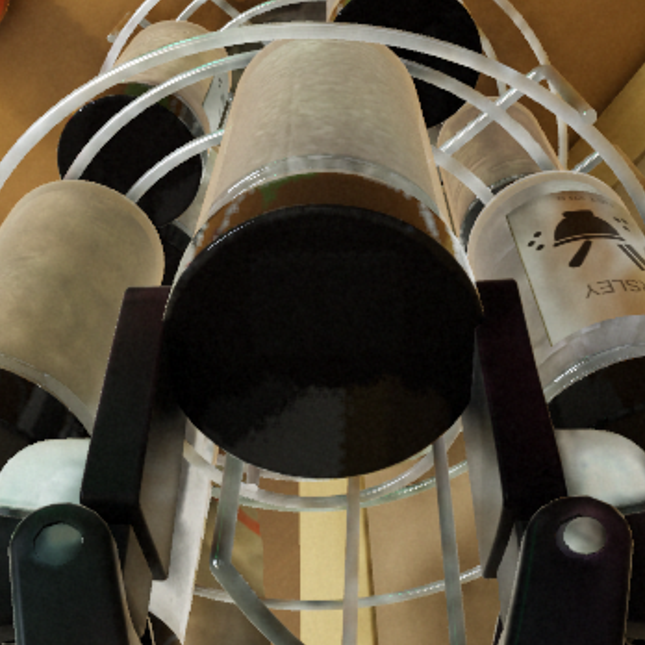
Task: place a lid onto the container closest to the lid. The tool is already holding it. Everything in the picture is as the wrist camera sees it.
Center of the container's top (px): [323, 281]
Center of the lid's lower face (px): [324, 312]
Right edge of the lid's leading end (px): [474, 313]
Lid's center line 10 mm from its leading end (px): [323, 348]
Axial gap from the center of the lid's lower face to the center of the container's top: 10 mm
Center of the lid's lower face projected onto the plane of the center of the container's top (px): [325, 276]
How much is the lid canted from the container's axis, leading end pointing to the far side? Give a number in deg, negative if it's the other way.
4.6
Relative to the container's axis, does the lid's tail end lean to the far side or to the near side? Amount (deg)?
4.6° to the near side
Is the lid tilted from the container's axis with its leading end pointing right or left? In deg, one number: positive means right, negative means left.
-0.5
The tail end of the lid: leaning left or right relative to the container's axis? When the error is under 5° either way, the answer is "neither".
neither
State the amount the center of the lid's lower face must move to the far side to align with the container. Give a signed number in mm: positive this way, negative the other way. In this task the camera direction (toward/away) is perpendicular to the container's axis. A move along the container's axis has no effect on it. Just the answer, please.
1
